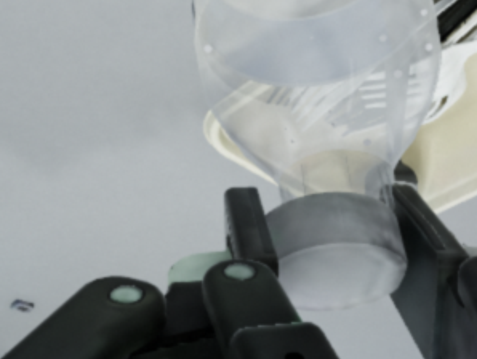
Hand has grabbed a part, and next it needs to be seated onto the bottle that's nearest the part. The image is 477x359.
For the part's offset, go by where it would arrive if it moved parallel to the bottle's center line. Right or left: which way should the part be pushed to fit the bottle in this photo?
It should be pushed to the right.
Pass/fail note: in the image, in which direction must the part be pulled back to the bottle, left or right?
Right
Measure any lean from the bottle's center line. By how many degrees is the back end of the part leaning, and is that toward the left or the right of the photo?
2°, toward the right.
